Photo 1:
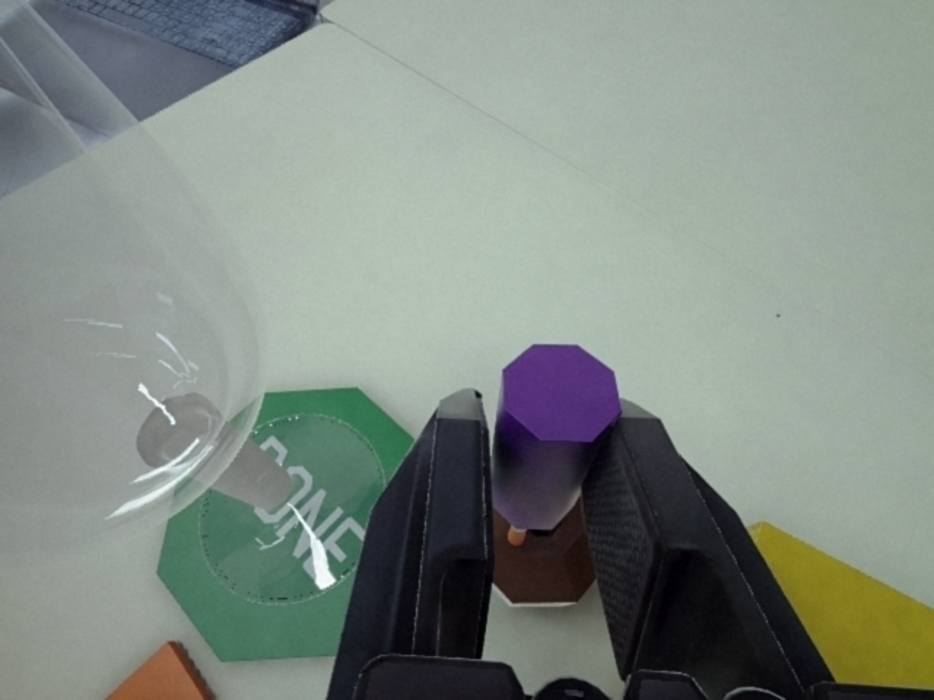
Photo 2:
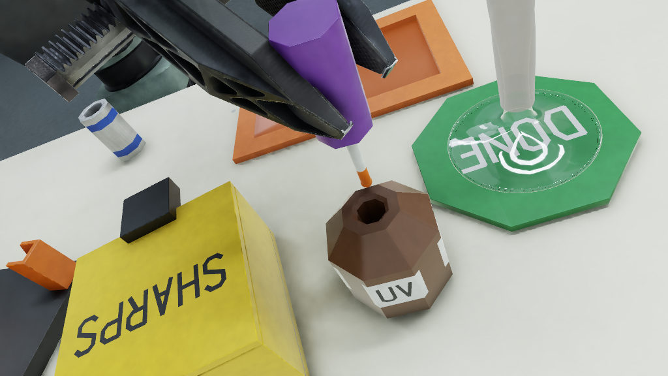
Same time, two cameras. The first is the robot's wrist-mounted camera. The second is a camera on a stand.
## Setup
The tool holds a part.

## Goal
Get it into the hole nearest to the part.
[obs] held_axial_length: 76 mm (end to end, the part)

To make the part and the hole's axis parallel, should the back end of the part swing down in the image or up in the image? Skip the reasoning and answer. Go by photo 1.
down
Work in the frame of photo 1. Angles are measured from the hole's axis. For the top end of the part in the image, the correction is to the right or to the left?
left
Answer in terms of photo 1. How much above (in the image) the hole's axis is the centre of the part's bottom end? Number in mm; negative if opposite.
-7
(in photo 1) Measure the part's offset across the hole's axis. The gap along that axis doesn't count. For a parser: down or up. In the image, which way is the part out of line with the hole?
down
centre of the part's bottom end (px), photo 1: (515, 538)
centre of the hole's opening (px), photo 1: (542, 515)
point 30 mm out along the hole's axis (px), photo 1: (554, 490)
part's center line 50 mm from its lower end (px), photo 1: (539, 460)
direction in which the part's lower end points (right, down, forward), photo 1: [-0.02, 0.60, 0.80]
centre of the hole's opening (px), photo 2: (369, 209)
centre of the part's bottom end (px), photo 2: (367, 184)
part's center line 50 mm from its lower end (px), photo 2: (331, 94)
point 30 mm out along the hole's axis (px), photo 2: (343, 155)
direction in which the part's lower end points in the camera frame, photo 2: [0.27, 0.52, 0.81]
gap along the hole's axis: 2 mm
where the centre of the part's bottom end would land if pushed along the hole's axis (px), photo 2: (369, 188)
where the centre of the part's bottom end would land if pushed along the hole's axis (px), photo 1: (515, 539)
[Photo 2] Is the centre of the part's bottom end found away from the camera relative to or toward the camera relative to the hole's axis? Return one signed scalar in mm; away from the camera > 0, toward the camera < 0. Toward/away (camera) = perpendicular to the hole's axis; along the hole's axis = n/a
10
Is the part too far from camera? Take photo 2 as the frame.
Yes
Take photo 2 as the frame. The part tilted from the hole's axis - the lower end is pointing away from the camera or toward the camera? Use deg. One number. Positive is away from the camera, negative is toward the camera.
9
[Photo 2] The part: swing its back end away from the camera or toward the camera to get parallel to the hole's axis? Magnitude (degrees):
away, 9 deg
